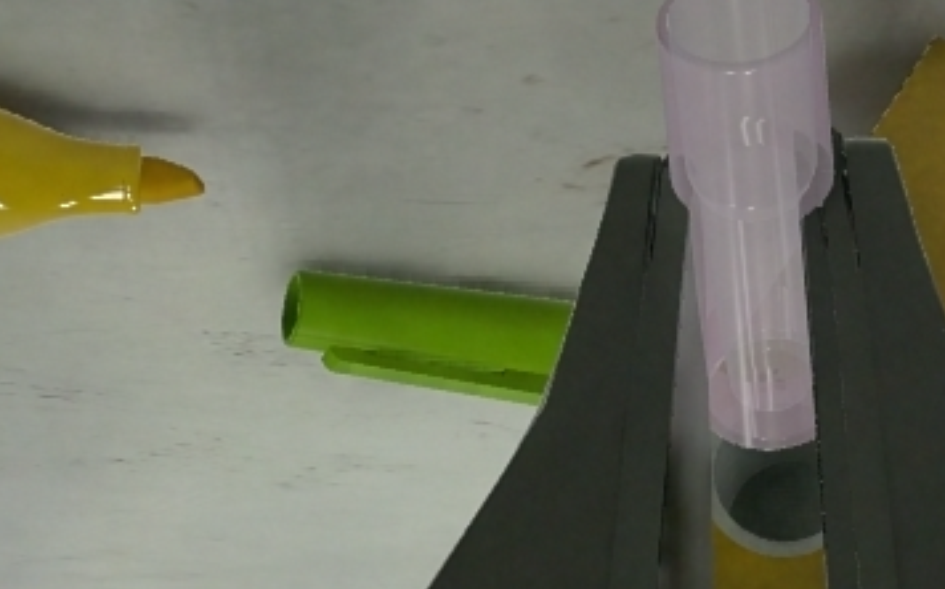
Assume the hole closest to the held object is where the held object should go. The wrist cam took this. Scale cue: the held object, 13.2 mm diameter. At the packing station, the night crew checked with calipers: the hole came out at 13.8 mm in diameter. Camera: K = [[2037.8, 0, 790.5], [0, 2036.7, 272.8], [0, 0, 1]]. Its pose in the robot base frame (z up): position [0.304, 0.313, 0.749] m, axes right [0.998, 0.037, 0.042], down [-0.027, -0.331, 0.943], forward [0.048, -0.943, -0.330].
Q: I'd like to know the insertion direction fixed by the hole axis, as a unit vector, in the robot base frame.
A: [0.07, -1.00, 0.00]

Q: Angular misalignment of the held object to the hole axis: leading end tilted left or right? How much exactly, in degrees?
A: Right, 1 degree

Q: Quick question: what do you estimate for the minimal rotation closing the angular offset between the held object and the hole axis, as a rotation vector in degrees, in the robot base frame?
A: [25, 2, 0]

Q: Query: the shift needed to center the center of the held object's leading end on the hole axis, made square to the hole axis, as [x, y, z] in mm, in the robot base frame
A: [0.1, 0.0, 0.0]

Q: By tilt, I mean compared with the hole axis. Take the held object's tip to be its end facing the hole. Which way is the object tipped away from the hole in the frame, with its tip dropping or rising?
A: dropping

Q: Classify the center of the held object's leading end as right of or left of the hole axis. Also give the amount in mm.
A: Left, 0.1 mm
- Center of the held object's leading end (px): (771, 389)
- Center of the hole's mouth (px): (784, 471)
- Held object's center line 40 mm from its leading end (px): (738, 15)
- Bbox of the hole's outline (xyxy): [714, 403, 855, 541]
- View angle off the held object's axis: 41 degrees
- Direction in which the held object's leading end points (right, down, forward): [0.05, 0.69, 0.72]
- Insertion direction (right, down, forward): [0.03, 0.33, 0.94]

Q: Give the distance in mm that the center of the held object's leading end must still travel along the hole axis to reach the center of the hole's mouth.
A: Can't tell exactly when looking along the axis: roughly 25 to 46 mm. A look from the side would settle it.
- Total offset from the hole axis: 0.1 mm
